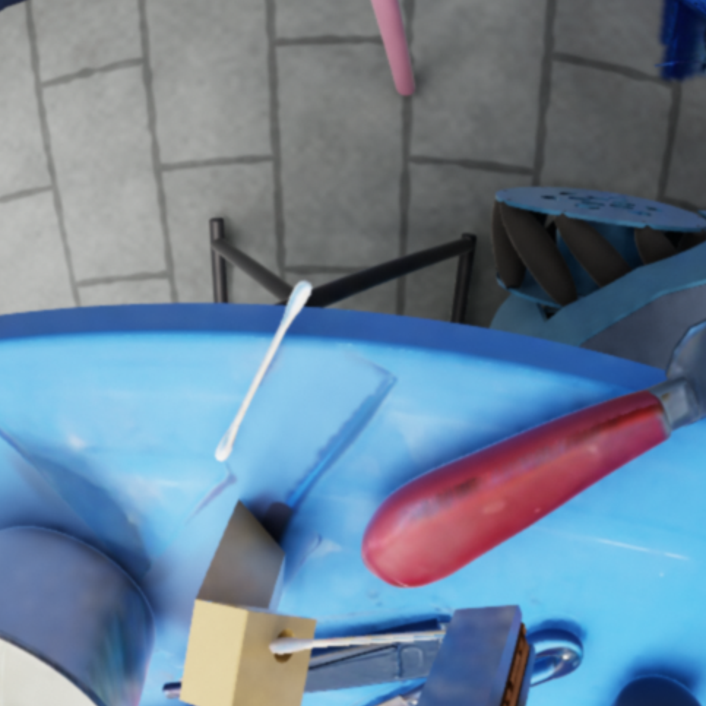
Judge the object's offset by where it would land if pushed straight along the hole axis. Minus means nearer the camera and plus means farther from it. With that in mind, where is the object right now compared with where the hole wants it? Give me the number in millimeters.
-7.0 mm

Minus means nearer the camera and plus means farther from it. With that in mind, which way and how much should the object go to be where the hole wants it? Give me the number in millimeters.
+7.0 mm

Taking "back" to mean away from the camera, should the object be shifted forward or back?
back

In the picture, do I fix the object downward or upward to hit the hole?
Fix it upward in the picture.

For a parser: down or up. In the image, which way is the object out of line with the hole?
down

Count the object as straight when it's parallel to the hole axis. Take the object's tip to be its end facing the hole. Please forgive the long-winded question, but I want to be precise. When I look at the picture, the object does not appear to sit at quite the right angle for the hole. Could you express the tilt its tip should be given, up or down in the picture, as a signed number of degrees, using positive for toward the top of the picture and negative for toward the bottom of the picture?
+15°

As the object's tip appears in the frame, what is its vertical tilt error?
Tip tilted down

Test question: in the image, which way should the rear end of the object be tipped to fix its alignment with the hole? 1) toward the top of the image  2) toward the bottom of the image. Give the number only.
2

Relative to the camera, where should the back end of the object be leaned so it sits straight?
Away from the camera

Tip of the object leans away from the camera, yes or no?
Yes

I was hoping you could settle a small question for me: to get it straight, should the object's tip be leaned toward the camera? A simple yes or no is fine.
Yes
